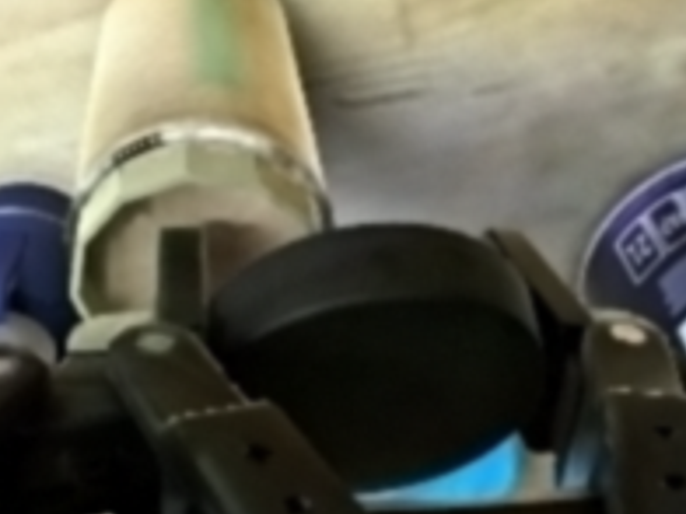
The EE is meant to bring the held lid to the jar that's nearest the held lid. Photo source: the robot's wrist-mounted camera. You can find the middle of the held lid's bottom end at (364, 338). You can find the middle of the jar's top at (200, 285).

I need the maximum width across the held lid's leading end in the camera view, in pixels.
338

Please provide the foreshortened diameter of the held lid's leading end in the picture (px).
206

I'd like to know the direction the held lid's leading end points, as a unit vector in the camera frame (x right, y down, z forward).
[0.02, -0.68, 0.73]

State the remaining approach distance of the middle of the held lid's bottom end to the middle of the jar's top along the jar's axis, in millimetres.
21 mm

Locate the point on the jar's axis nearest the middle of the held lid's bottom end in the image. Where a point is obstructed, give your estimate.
(200, 372)

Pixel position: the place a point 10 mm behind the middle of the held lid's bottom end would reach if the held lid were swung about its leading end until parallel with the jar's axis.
(373, 385)

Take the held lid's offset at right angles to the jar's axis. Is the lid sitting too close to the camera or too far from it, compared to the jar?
Too close

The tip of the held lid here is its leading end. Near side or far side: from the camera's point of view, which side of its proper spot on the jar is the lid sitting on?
Near side

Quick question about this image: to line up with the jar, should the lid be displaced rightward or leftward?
It should be displaced leftward.

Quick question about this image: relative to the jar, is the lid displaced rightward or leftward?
It's displaced rightward.

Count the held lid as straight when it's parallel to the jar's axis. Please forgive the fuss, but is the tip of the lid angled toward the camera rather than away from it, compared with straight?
Yes

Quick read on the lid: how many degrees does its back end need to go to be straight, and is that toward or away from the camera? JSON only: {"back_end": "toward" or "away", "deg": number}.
{"back_end": "toward", "deg": 10}

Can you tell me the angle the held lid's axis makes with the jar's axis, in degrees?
10
